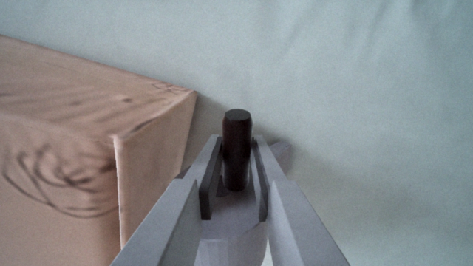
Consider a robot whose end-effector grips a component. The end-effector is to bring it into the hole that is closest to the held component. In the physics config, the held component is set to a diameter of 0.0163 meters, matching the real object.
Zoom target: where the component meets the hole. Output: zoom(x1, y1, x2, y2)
zoom(150, 80, 290, 220)
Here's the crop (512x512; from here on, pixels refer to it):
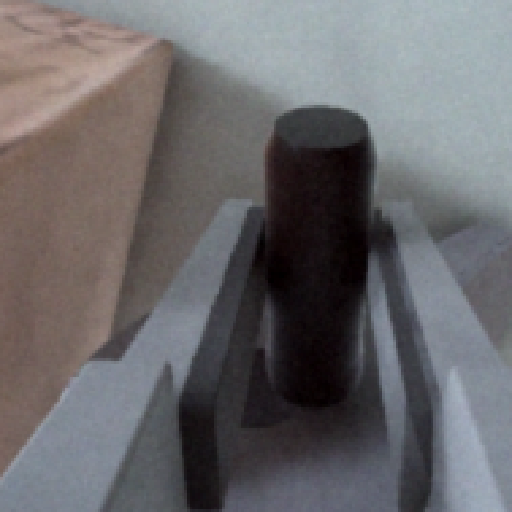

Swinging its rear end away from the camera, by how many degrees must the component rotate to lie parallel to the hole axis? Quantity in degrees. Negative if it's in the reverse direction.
+11.3

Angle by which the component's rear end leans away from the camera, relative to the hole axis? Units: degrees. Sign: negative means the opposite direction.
-11.3
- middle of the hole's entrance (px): (256, 384)
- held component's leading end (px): (314, 366)
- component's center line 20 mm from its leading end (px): (316, 283)
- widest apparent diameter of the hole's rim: 114 px
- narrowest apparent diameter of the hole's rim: 80 px
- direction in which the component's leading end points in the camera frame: [-0.02, 0.83, 0.56]
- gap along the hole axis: 3.9 mm
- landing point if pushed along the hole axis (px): (314, 384)
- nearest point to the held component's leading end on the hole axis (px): (256, 367)
